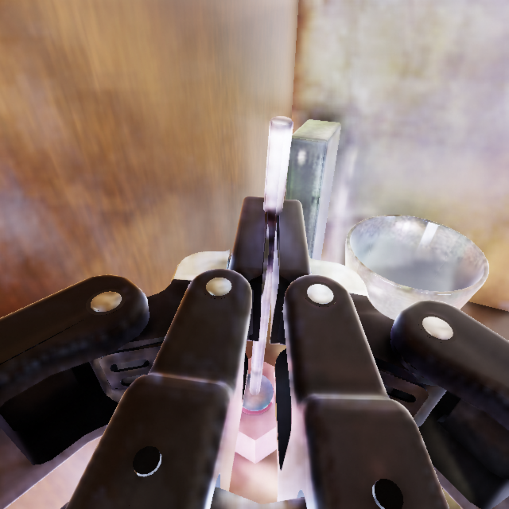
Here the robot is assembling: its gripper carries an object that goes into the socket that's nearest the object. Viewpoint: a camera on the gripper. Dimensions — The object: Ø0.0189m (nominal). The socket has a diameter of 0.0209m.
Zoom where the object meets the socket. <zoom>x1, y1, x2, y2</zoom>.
<zoom>170, 260, 370, 460</zoom>
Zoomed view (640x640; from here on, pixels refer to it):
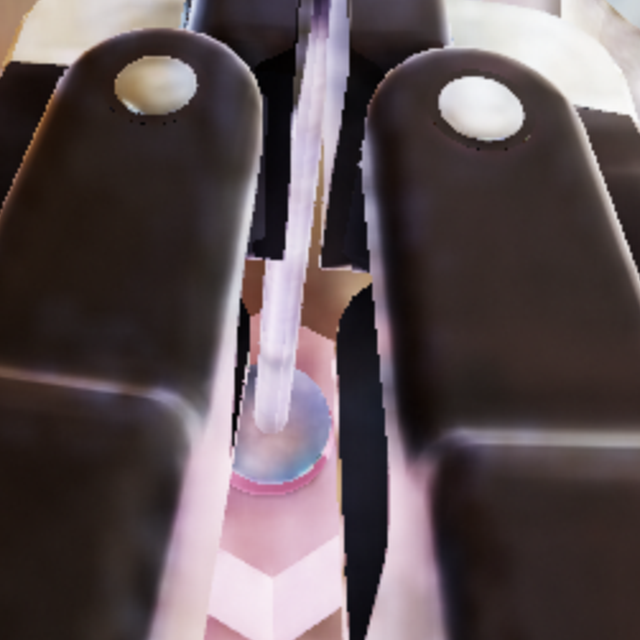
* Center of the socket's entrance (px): (268, 429)
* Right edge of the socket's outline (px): (334, 428)
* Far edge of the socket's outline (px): (267, 369)
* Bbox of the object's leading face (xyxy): [210, 366, 330, 485]
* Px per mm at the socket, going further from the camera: 6.0
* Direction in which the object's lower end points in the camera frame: [-0.04, 0.73, 0.68]
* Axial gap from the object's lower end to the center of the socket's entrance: 2.1 mm
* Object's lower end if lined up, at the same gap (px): (268, 422)
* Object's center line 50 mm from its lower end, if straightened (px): (267, 217)
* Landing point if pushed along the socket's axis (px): (270, 430)
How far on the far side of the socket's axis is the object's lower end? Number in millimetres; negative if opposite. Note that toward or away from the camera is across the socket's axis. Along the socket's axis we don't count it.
-0.1
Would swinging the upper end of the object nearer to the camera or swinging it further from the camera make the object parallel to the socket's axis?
Further
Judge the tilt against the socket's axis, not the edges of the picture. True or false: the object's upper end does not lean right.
false
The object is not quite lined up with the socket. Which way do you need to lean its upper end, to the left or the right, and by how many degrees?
To the left, 3°
